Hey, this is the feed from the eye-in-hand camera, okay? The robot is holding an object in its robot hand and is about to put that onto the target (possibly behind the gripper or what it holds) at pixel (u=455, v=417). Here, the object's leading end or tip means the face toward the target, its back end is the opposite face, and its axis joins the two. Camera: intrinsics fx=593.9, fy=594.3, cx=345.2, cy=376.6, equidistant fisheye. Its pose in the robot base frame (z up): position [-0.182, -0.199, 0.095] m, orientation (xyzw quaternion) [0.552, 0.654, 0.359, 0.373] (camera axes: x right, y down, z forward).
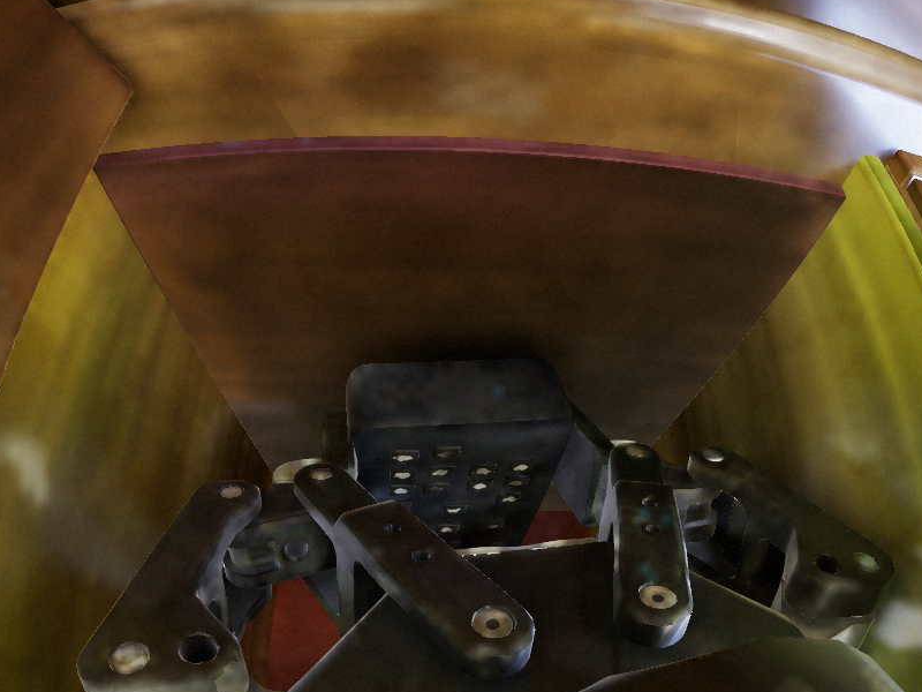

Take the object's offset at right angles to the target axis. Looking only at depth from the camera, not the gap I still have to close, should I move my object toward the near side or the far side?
Toward the near side.
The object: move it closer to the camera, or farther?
Closer
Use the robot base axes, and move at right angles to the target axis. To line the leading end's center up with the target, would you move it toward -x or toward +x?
-x
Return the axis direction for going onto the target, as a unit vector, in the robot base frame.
[0.00, 0.00, -1.00]
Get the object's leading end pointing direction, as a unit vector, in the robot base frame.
[0.28, -0.10, -0.96]
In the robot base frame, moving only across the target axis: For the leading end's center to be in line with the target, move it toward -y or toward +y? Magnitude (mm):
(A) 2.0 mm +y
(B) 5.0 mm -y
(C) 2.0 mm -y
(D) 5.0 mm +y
D
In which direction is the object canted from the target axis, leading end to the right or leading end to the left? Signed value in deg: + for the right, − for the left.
-9
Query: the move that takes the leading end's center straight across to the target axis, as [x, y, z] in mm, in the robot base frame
[-13.6, 5.0, 0.0]
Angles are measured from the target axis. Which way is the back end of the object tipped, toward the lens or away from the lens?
Toward the lens
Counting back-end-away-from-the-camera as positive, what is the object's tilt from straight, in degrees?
-14 degrees
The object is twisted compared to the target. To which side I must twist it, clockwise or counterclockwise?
Counterclockwise
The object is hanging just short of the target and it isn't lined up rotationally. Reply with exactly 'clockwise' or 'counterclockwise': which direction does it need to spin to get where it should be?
counterclockwise
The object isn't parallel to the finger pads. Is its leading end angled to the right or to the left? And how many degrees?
0°
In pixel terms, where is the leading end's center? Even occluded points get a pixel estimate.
[430, 491]
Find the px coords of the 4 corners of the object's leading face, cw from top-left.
[349, 360], [552, 353], [475, 565], [350, 573]
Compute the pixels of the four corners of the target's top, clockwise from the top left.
[88, 166], [850, 196], [588, 511], [288, 500]
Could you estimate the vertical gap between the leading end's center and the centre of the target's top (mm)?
23.1
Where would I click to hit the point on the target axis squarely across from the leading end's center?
[454, 481]
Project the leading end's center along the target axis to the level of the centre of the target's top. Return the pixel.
[432, 430]
